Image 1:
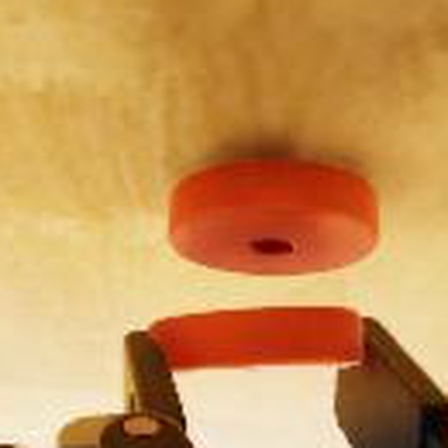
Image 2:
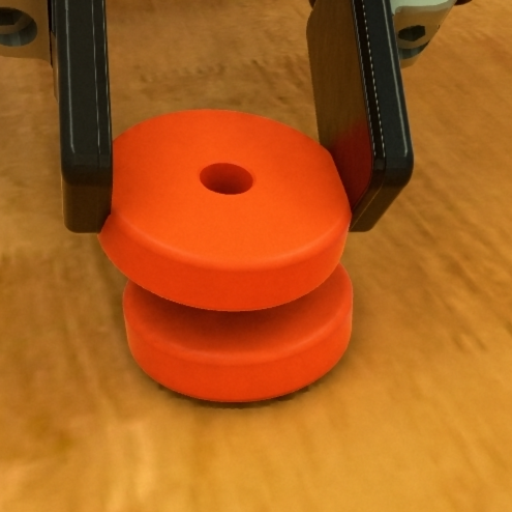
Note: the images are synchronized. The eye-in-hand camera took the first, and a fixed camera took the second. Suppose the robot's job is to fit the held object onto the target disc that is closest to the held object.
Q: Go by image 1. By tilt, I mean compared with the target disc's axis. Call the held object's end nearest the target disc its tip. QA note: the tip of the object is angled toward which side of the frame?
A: Left
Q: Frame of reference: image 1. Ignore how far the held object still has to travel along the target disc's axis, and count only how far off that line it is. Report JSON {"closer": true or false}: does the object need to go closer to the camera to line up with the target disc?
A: {"closer": true}
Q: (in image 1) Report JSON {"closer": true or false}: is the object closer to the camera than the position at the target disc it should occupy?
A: {"closer": false}
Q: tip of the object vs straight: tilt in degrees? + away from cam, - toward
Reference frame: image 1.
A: -10°
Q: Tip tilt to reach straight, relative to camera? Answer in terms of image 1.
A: 10° away from the camera.
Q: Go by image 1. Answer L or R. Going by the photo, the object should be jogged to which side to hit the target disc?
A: R
